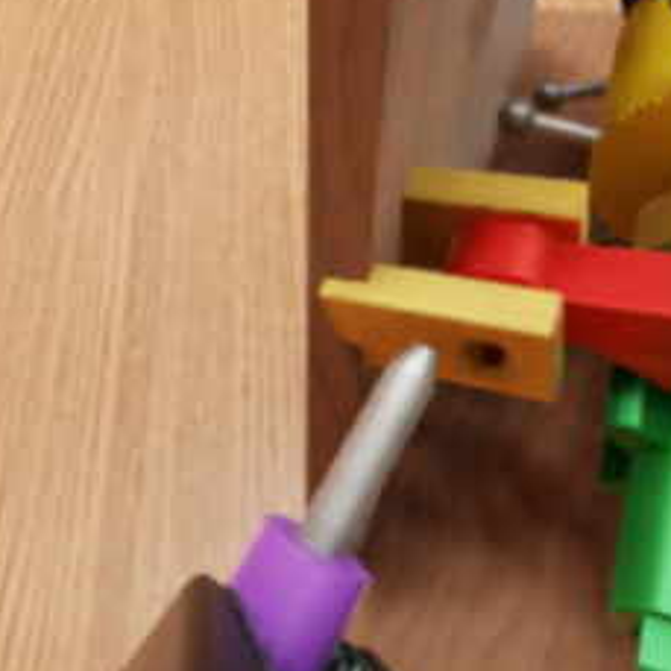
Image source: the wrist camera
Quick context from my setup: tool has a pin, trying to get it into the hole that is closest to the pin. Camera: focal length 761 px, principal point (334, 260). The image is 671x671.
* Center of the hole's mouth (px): (485, 359)
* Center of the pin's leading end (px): (427, 347)
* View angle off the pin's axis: 85°
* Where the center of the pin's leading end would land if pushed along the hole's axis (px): (433, 327)
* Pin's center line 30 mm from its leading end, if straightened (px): (340, 617)
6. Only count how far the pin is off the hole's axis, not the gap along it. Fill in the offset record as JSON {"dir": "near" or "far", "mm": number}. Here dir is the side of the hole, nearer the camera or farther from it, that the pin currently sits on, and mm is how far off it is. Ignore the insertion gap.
{"dir": "near", "mm": 3.9}
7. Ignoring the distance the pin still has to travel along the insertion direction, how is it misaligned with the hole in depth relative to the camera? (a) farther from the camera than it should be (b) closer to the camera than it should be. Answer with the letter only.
b
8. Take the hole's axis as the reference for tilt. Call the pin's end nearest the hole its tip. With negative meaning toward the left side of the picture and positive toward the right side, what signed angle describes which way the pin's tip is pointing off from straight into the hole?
+12°
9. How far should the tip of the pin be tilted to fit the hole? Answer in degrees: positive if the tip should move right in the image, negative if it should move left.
-12°
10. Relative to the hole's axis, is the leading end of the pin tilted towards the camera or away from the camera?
Towards
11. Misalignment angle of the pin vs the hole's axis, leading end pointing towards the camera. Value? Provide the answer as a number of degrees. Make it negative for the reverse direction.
+21
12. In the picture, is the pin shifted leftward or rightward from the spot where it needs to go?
It's shifted leftward.
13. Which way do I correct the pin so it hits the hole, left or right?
right
